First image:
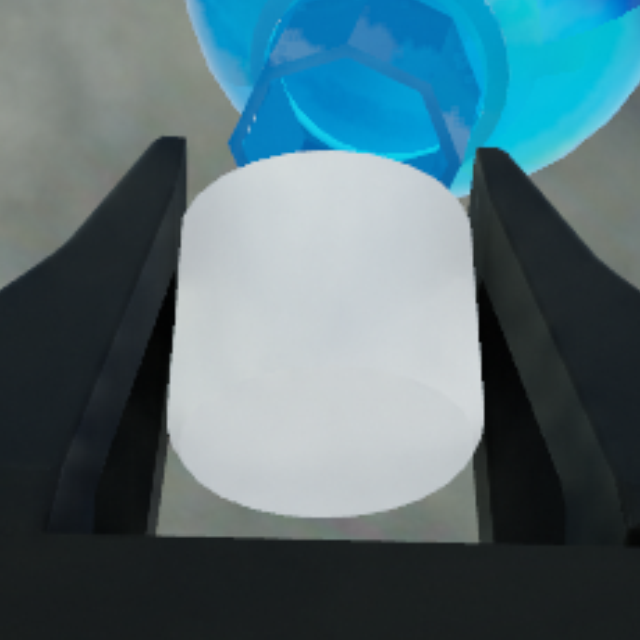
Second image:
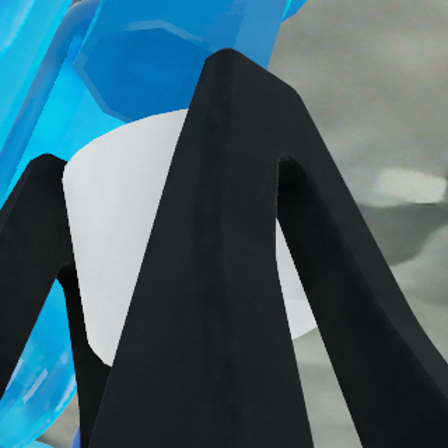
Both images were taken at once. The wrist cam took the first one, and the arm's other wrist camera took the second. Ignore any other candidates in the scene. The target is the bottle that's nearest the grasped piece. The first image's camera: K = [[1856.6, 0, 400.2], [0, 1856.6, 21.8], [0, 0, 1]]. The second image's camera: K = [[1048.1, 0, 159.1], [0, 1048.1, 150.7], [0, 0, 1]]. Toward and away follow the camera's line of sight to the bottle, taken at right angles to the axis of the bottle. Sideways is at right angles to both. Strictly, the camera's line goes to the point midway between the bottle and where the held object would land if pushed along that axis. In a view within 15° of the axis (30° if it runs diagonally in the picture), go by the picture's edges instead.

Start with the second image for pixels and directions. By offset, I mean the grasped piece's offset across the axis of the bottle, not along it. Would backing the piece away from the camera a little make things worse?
Yes

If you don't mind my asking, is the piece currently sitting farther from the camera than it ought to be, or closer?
farther

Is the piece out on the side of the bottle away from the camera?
Yes

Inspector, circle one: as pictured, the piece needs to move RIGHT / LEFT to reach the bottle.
Left

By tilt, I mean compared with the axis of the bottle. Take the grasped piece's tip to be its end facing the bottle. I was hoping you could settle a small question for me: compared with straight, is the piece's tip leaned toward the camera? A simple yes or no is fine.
Yes

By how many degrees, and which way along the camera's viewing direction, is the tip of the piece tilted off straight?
6° toward the camera

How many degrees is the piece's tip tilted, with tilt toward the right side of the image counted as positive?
-28°

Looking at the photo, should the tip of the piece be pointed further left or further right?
It should be pointed further right.

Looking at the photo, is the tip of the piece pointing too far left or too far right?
It's pointing too far left.
